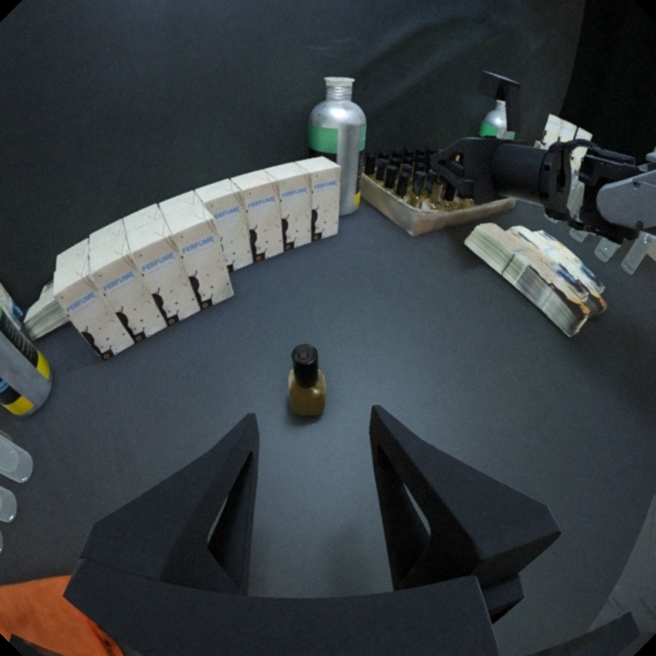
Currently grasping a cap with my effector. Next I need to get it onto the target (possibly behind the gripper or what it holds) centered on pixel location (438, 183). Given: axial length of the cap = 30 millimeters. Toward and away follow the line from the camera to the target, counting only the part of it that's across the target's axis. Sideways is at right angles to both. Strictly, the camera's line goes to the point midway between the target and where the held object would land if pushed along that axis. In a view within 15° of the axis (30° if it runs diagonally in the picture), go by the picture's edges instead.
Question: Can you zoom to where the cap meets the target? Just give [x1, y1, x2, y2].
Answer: [390, 130, 490, 230]
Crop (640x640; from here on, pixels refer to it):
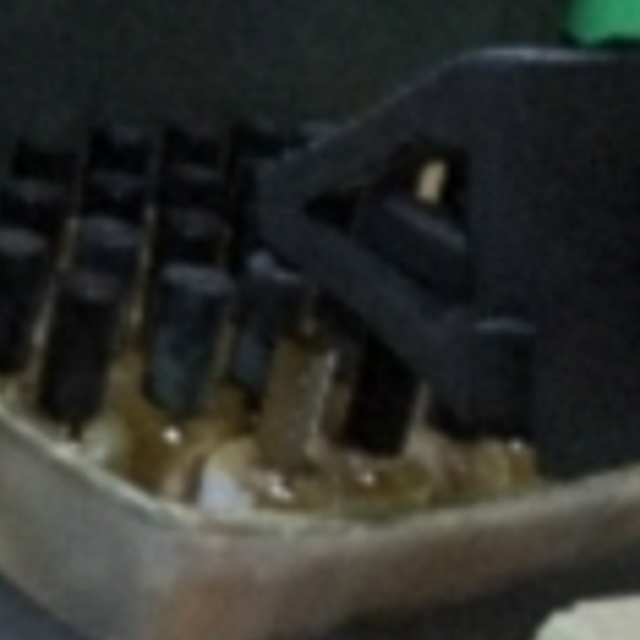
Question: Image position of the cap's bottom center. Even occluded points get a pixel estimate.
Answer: (306, 266)
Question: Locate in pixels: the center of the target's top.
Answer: (307, 342)
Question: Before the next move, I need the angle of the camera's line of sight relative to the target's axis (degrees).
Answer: 69 deg
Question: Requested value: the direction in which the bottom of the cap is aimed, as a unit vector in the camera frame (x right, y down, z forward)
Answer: [-0.01, 0.60, 0.80]
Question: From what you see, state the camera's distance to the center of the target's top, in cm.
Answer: 41.8 cm
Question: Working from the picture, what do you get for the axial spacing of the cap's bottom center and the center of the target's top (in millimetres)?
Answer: 15 mm
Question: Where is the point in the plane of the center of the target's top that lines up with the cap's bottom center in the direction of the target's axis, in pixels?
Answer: (291, 333)
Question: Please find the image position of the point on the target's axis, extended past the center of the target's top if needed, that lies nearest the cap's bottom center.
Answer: (323, 275)
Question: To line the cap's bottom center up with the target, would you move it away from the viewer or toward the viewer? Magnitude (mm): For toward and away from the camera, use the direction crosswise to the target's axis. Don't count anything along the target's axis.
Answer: Hard to tell from this view: probably between 11 mm toward and 3 mm away. I'd look again from closer, or from another side.
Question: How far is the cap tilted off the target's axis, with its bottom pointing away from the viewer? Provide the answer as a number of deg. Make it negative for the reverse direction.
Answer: 2
